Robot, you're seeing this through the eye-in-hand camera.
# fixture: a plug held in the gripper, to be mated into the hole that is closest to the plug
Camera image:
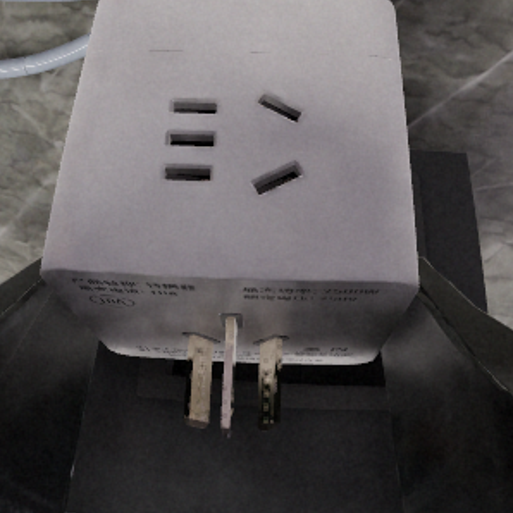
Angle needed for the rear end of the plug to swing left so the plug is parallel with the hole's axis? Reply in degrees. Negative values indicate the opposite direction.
-3

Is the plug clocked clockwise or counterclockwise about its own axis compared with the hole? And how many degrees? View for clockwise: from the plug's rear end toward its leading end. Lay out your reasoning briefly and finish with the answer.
Across its leading end, its midline runs from [134, 241] to [360, 248]
Matched to the hole, that would run from [134, 239] to [360, 250]
So it's rolled about 1° counterclockwise
=> counterclockwise, 1°

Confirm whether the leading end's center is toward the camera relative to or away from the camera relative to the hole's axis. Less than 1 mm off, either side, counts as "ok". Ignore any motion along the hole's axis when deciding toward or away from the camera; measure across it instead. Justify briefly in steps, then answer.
Leading end at [246, 246], hole at [292, 275]
Gap along the axis ≈ 16.3 mm
Pushed straight in, it lands at [245, 274]
Its miss has a component of 4.6 px toward the camera
Scale that way ≈ 3.39 px/mm
Offset = 4.6 / 3.39 = 1.4 mm
=> toward

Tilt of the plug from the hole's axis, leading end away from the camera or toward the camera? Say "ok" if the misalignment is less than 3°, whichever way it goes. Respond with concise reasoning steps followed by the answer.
If it were straight, the plug would be seen about 28° from end-on
It's seen about 21° from end-on
Its rear end leans 28 - 21 = 7° toward the camera, so its leading end points away from the camera
=> away

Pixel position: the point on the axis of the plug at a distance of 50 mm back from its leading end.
[236, 143]

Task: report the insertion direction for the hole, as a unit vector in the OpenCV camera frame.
[-0.07, 0.61, 0.79]

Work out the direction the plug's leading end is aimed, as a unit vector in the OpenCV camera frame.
[-0.01, 0.52, 0.85]

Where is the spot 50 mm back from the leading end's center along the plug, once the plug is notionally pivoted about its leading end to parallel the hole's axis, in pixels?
[253, 117]
